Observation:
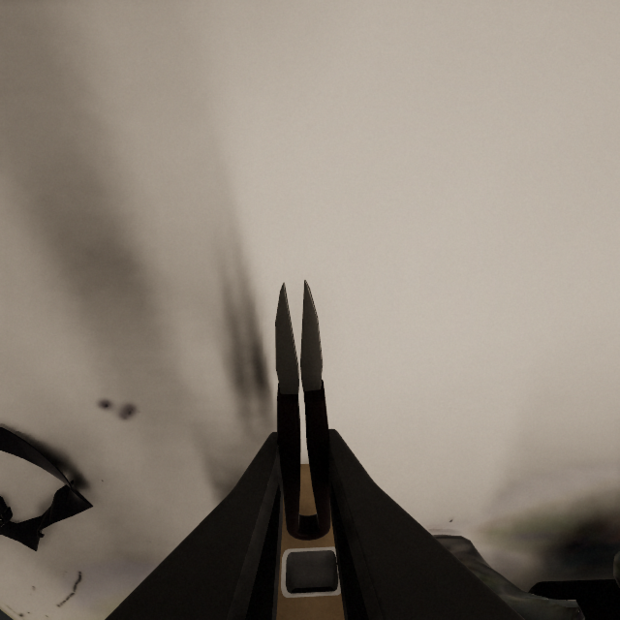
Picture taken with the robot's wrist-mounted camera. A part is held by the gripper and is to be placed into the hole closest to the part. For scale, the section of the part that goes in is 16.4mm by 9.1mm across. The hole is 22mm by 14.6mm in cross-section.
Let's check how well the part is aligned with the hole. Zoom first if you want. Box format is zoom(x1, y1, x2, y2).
zoom(200, 380, 440, 620)
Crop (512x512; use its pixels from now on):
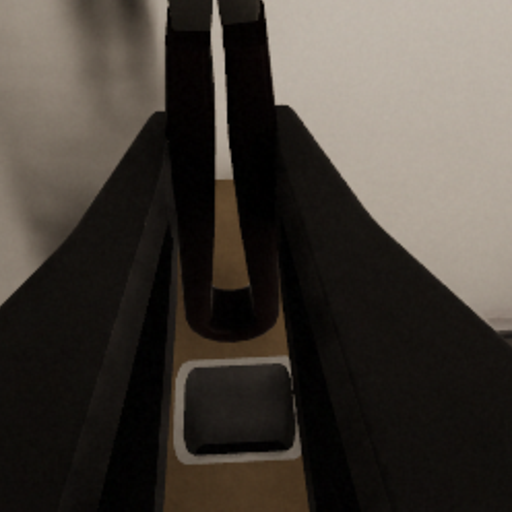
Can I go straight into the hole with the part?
Yes. It's lined up and straight, so guide it straight in.
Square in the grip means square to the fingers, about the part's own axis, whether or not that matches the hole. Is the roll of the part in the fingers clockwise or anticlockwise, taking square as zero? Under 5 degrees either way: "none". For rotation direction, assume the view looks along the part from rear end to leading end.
none
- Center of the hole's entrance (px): (238, 407)
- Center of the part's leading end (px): (233, 322)
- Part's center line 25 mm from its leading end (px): (228, 241)
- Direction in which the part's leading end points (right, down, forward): [0.03, 0.87, 0.49]
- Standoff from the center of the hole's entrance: 28 mm
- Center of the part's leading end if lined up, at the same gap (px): (235, 333)
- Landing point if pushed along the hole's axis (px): (236, 395)
